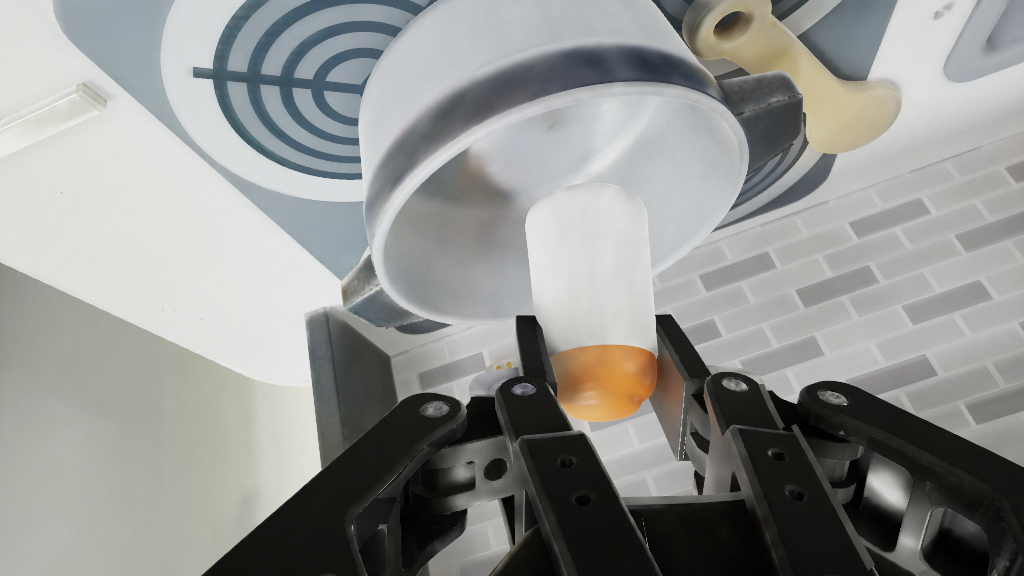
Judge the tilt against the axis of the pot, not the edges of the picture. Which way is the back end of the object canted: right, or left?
It's canted left.
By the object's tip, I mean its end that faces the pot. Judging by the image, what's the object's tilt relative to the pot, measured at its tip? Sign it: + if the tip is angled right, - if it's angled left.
13.8°
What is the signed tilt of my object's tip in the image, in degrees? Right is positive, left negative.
13.8°
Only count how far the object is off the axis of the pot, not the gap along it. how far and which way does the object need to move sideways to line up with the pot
8 mm left
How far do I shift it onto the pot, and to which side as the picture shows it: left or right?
8 mm to the left
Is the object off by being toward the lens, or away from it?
Toward the lens, 21 mm.
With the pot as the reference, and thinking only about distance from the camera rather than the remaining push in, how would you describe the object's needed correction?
Further from the camera
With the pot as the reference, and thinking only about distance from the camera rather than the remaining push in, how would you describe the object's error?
Closer to the camera than the target
